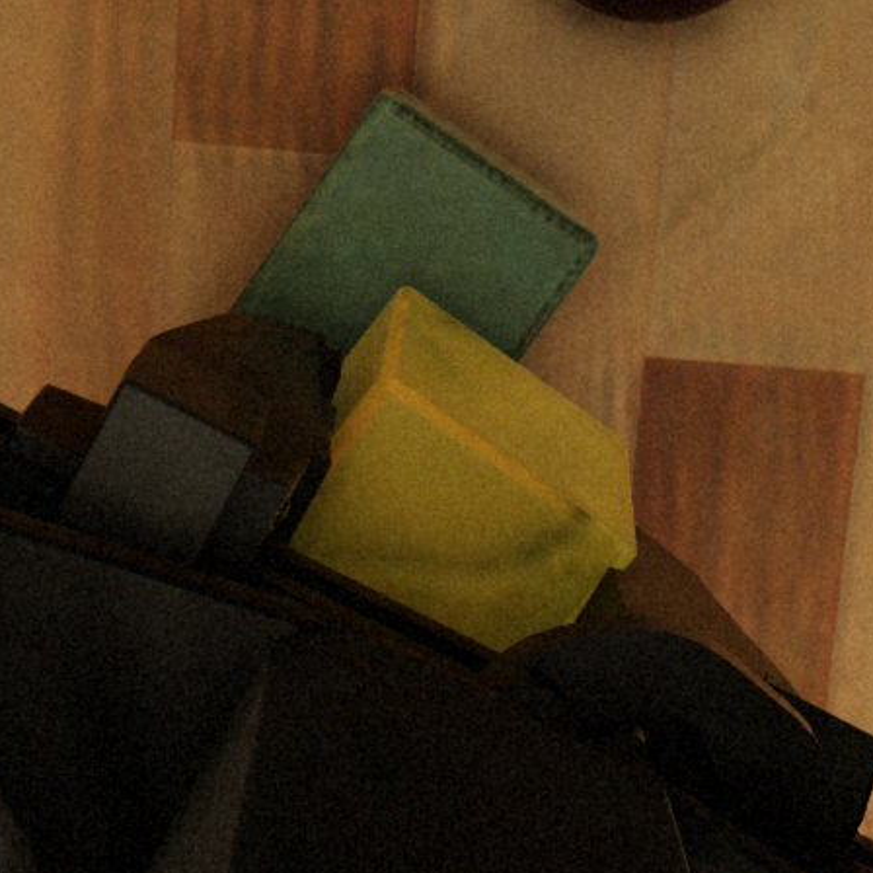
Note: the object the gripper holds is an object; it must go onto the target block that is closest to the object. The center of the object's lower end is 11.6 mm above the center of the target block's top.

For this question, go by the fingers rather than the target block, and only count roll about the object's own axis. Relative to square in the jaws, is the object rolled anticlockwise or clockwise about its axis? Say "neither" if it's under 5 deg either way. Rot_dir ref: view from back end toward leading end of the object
clockwise
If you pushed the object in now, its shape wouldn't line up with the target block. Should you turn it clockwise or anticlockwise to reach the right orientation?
Turn it anticlockwise.
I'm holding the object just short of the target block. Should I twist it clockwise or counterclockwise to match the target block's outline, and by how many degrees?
Counterclockwise, 2 degrees.
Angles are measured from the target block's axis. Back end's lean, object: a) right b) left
b
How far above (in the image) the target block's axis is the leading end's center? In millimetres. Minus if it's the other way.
-4.9
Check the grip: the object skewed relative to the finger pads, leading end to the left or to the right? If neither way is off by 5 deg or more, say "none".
none
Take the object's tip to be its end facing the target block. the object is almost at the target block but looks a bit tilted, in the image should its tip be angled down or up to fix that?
its tip should be angled down.
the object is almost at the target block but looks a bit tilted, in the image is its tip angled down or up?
its tip is angled up.
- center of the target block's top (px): [333, 396]
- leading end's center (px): [433, 466]
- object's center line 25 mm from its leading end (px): [422, 571]
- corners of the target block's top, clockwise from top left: [381, 88], [605, 244], [288, 689], [66, 545]
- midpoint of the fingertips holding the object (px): [422, 516]
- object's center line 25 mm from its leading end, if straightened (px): [430, 536]
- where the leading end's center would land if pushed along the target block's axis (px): [435, 439]
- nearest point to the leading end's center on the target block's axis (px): [326, 420]
